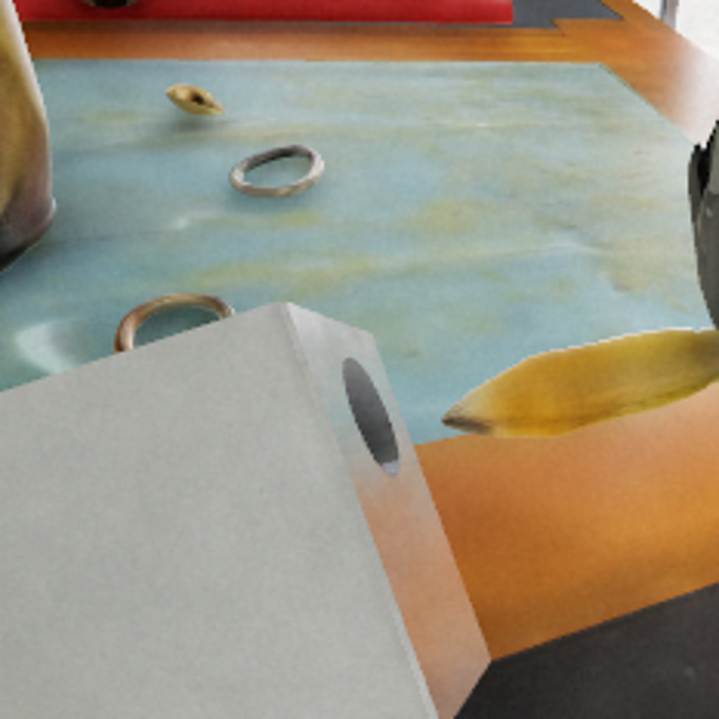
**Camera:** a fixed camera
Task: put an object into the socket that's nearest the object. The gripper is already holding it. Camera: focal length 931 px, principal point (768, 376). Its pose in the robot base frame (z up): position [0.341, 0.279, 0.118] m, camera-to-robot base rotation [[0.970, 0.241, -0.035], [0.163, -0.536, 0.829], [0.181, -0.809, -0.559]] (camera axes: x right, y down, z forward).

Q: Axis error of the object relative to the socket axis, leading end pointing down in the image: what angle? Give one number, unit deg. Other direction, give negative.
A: -7

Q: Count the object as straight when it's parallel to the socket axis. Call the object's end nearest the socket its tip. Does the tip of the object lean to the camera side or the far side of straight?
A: It leans to the camera side, by 4°.

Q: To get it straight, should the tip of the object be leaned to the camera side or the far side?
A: Lean it 4° to the far side.

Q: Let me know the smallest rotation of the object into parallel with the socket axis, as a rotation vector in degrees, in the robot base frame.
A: [3, -7, 1]

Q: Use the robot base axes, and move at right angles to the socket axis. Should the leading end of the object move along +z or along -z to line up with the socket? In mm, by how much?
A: +z, 3.2 mm

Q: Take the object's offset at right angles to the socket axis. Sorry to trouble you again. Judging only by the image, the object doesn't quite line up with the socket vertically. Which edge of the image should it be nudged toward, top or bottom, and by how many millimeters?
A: Top, 2.9 mm

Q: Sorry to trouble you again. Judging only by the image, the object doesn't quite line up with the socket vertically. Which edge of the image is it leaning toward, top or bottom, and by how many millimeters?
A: Bottom, 2.9 mm

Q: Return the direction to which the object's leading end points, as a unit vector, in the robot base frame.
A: [-0.85, -0.46, -0.24]

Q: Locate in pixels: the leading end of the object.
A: (439, 422)

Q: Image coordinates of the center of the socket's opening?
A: (372, 417)

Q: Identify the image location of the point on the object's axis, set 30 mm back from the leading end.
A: (704, 359)

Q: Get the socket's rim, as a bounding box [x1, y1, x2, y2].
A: [343, 356, 399, 477]

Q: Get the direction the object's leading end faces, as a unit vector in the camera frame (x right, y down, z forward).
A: [-0.95, 0.23, -0.22]

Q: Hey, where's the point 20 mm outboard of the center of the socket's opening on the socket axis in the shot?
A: (554, 353)

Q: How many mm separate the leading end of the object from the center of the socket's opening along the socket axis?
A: 5.8 mm

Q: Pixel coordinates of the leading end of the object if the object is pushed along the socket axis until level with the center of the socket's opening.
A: (386, 441)

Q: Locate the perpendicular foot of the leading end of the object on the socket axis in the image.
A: (426, 398)
